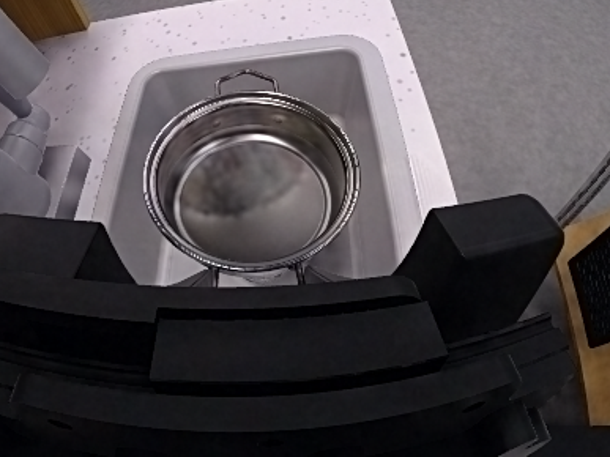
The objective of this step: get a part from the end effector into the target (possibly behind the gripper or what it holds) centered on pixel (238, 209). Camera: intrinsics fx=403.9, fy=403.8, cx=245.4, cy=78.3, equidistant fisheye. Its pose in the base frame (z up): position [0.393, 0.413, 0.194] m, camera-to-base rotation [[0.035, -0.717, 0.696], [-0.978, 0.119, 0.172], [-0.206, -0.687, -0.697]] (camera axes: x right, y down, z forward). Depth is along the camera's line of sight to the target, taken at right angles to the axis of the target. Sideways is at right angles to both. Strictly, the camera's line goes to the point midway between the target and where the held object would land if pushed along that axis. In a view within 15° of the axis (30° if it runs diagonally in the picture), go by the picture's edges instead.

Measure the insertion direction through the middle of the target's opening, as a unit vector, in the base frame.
[0.00, 0.00, -1.00]
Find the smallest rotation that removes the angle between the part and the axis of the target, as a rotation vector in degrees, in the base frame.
[-10, -3, 0]
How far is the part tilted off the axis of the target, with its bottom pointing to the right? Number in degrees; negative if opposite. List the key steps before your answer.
Bottom at (252, 200)
30 mm back along its center line: (251, 167)
If it were straight, that would be at (239, 170)
The difference has a component of 12.0 px to the right
At about 2.21 px/mm, that's 12.0 / 2.21 = 5.4 mm
Its top leans asin(5.4 / 30) = 10° that way, so its bottom points to the left
Answer: -10
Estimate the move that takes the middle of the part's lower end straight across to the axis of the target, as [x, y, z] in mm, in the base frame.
[-0.8, 8.8, 0.0]
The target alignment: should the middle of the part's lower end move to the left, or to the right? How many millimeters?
Left, 8.4 mm
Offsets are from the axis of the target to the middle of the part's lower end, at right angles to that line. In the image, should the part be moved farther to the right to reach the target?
No
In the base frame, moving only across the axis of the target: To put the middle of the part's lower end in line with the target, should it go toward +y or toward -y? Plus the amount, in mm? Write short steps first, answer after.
Move to the right ≈ -8.4 mm, along [0.41, -0.91, 0.00]
Move away from the viewer ≈ 2.9 mm, along [0.91, 0.41, 0.00]
y: -8.4 × -0.91 + 2.9 × 0.41 = 8.8 mm
Answer: +y, 8.8 mm
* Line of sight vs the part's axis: 30°
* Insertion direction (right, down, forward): [0.21, 0.69, 0.70]
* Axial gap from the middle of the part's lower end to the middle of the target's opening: 8.5 mm
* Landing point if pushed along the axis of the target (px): (255, 207)
